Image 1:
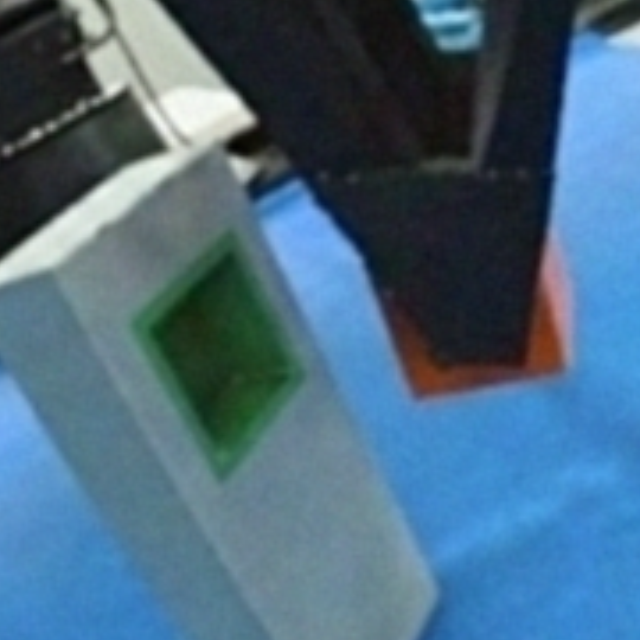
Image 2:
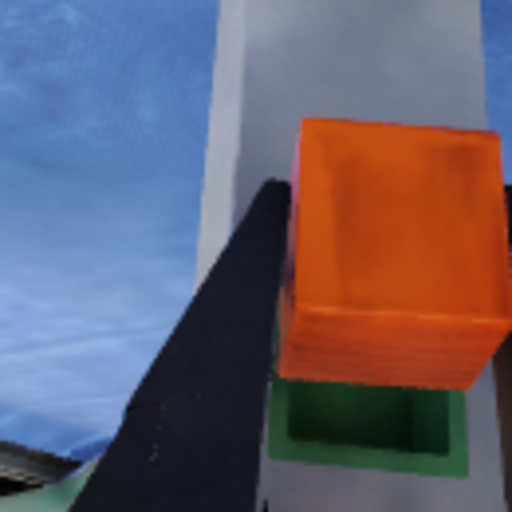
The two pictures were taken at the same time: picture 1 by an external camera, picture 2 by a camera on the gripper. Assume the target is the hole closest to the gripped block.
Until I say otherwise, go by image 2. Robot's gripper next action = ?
Tilt the gripped block's back end 13° to the right and 4° toward the bottom of the picture, pivoting on its leading end. Move the gripped block 10 mm to the right and 1 mm toward the bottom of the picture. Then slide it straight in.
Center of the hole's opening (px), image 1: (226, 352)
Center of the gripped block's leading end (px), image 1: (400, 296)
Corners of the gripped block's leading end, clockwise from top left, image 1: (389, 196), (434, 326), (412, 405), (358, 259)
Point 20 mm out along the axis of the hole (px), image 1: (323, 336)
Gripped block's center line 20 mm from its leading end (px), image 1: (522, 269)
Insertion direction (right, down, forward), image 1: [-0.81, 0.10, 0.57]
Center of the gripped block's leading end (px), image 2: (374, 291)
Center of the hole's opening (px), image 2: (370, 359)
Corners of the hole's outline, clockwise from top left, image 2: (293, 266), (444, 288), (450, 456), (286, 439)
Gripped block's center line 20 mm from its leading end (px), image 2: (397, 230)
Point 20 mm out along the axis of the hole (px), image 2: (419, 324)
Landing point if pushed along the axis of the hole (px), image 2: (307, 347)
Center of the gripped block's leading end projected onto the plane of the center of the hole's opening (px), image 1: (257, 322)
